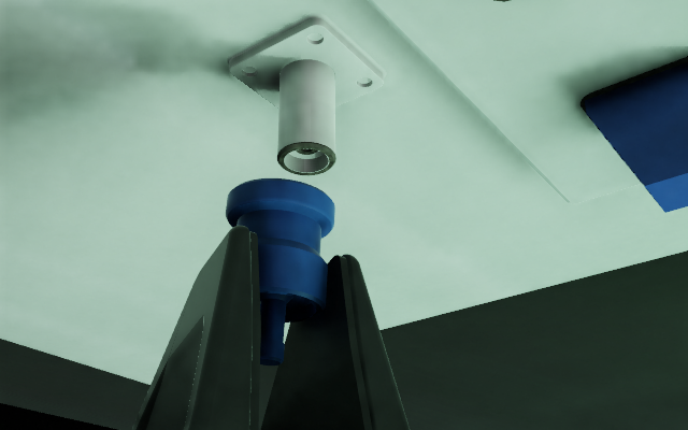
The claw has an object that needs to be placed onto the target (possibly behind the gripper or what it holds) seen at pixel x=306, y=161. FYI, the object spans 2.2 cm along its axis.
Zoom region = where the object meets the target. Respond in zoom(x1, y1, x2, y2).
zoom(100, 20, 510, 430)
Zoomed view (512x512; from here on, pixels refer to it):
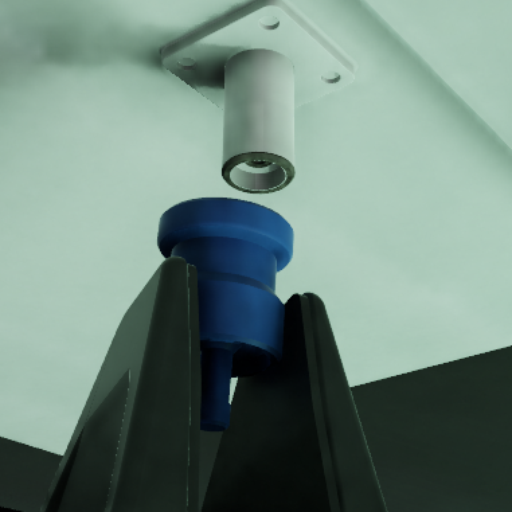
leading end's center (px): [227, 225]
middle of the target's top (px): [258, 176]
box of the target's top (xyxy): [221, 155, 294, 195]
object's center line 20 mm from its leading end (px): [212, 406]
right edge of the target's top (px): [295, 177]
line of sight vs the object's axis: 65°
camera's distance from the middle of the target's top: 11.8 cm
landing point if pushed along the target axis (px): [228, 162]
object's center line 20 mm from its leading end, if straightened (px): [222, 402]
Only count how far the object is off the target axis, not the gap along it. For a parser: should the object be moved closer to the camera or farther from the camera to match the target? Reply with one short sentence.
It should be moved farther from the camera.
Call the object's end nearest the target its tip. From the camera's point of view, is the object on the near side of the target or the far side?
The near side.
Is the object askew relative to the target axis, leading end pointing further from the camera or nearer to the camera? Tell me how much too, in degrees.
nearer, 4°
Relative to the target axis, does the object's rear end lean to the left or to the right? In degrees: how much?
left, 3°
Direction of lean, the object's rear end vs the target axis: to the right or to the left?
left
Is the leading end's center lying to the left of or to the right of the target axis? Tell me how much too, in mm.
left, 3.3 mm
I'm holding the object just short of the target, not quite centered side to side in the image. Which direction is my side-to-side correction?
Rightward.
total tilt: 5°
